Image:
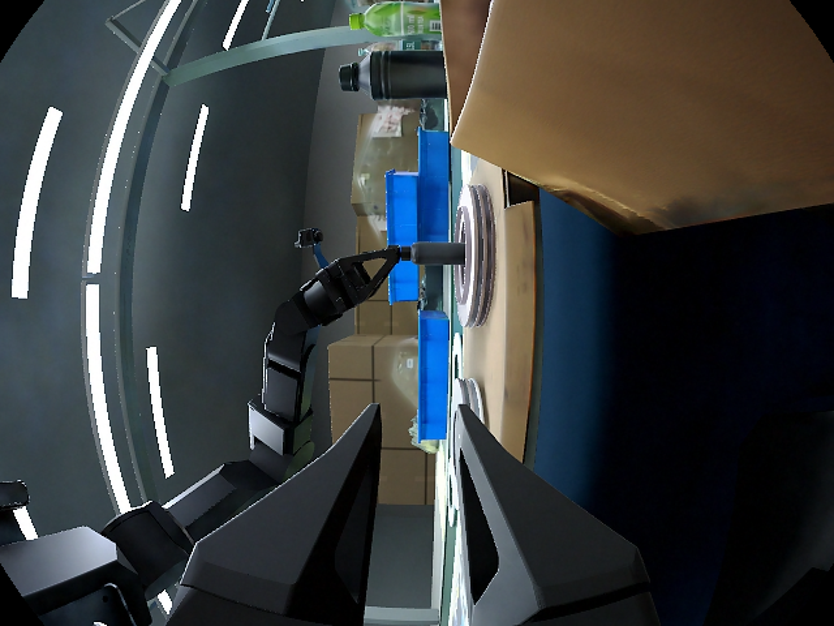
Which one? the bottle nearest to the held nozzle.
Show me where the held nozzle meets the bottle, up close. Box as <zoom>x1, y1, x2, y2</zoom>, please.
<zoom>310, 190, 450, 330</zoom>
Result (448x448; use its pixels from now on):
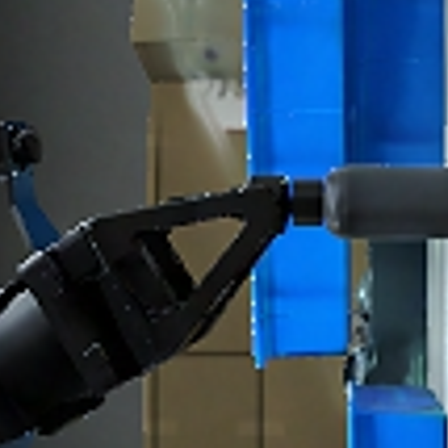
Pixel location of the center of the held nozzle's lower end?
[285, 205]
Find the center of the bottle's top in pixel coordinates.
[292, 201]
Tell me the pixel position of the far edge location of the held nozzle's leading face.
[289, 205]
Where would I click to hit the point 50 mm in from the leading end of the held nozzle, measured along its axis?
[174, 200]
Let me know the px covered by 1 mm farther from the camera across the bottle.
0.1
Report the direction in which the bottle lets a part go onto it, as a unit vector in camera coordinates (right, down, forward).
[1.00, 0.00, -0.01]
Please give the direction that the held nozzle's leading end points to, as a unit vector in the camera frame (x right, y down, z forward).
[0.99, 0.07, -0.09]
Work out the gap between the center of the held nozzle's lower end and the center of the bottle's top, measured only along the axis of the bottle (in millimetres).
3 mm
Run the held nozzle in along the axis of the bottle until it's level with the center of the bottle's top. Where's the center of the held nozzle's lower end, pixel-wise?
[293, 205]
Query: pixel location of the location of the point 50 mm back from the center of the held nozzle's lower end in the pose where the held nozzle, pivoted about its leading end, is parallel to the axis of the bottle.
[171, 206]
